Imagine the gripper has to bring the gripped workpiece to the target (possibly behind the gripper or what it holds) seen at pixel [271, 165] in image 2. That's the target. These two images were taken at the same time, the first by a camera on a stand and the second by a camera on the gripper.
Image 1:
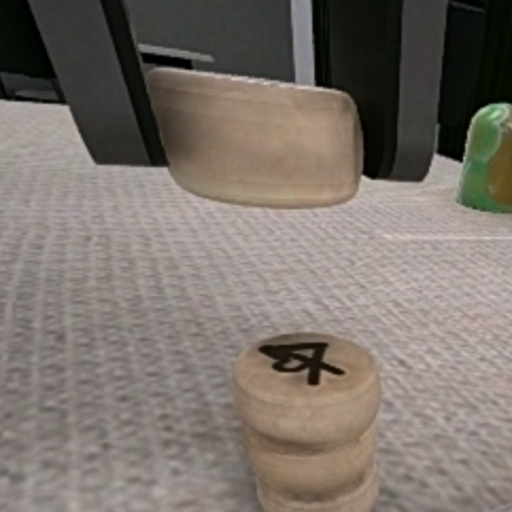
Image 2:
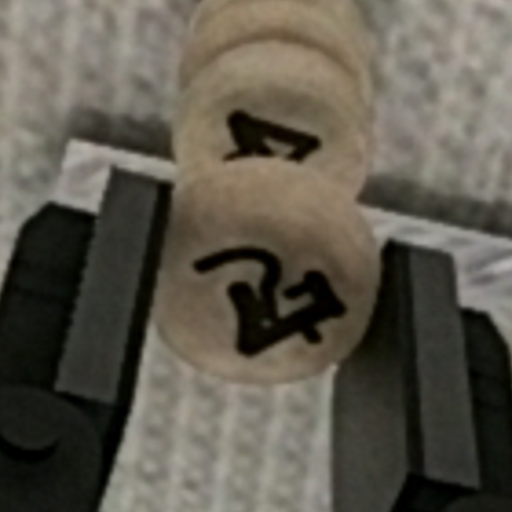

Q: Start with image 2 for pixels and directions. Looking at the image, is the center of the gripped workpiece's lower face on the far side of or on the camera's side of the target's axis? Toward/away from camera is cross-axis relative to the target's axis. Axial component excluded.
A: Camera's side
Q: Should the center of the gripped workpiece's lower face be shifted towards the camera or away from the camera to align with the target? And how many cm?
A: 0.6 cm away
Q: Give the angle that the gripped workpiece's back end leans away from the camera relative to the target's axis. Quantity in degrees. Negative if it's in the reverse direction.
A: -1
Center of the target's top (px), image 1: (307, 359)
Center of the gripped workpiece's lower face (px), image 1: (271, 191)
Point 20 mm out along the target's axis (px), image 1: (292, 226)
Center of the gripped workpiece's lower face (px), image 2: (264, 242)
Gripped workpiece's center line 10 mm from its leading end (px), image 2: (259, 299)
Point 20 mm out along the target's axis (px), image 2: (263, 266)
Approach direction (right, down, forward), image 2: [0.01, -0.58, 0.81]
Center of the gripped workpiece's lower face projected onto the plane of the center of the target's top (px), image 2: (273, 127)
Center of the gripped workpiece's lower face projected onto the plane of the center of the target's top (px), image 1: (292, 345)
